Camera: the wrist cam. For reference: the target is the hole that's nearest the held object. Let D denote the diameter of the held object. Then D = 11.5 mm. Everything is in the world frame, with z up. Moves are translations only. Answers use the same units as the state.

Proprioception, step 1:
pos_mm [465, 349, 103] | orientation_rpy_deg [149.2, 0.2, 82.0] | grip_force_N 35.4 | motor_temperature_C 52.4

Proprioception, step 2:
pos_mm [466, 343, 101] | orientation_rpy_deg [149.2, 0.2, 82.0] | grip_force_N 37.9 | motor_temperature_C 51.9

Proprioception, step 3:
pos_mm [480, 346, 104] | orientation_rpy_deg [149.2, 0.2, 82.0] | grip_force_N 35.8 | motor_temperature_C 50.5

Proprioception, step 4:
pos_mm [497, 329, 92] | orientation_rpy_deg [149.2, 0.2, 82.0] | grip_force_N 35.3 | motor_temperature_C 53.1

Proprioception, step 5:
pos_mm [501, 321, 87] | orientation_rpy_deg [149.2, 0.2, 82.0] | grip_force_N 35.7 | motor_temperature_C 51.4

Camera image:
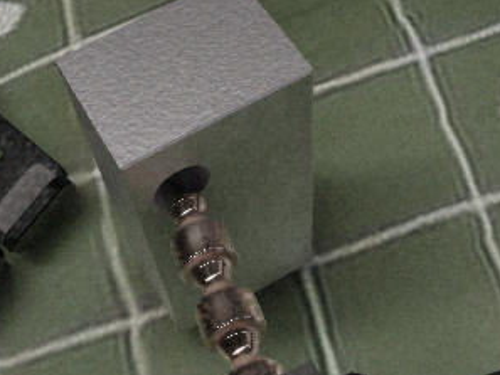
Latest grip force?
35.7 N
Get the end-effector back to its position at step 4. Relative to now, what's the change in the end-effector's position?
[-4, 8, 5]
